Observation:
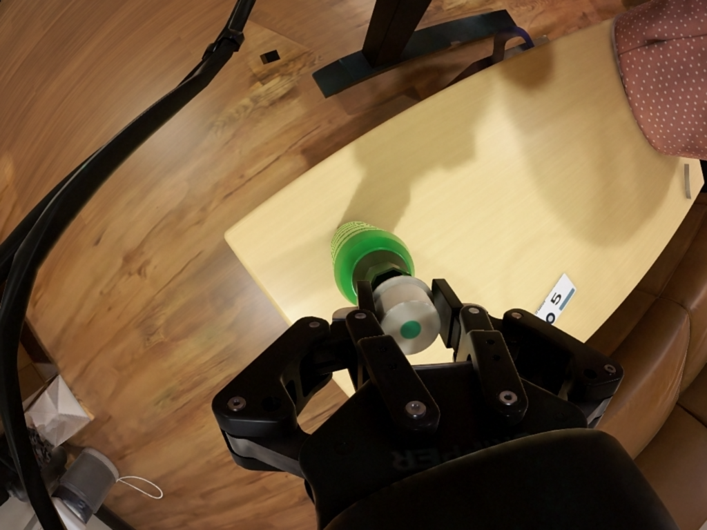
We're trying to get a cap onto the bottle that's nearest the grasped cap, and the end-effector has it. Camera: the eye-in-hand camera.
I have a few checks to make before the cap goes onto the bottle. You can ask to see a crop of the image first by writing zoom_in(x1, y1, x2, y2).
zoom_in(350, 240, 460, 350)
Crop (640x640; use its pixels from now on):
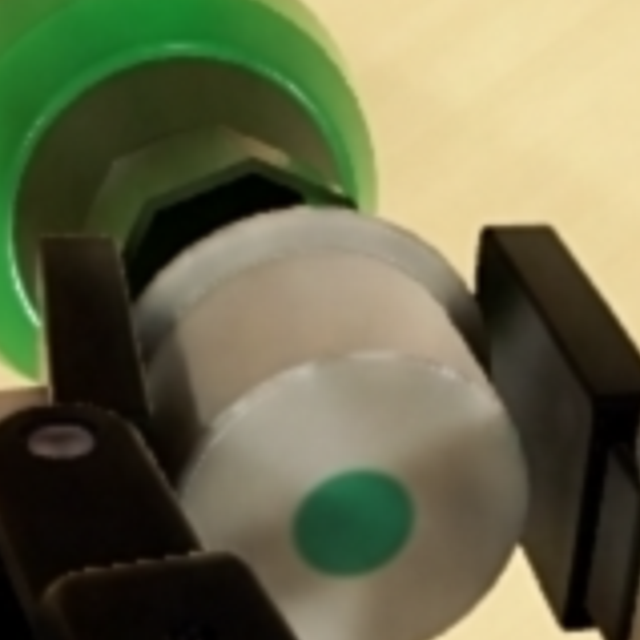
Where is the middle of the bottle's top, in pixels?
(245, 304)
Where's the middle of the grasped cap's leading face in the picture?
(297, 389)
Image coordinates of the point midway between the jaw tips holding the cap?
(291, 325)
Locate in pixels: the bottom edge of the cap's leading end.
(282, 557)
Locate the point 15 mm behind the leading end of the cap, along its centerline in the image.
(333, 471)
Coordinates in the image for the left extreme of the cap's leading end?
(98, 393)
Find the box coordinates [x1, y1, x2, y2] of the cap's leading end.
[101, 203, 485, 556]
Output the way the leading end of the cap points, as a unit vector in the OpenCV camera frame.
[-0.06, -0.34, 0.94]
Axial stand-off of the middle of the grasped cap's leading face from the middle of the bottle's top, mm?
14.0 mm
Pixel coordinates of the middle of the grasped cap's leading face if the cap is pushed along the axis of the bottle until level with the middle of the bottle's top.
(262, 344)
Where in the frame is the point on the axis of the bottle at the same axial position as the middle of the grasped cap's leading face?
(279, 346)
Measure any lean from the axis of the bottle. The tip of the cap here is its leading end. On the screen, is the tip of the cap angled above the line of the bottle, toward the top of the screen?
Yes
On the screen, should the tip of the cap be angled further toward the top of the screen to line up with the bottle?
No
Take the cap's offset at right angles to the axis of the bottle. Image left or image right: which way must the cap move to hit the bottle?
Image left
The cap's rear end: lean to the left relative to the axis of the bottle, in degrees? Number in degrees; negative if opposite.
2
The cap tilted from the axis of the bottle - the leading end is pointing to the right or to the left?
right
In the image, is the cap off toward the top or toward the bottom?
Bottom
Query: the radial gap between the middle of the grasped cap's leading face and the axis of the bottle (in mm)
4.5
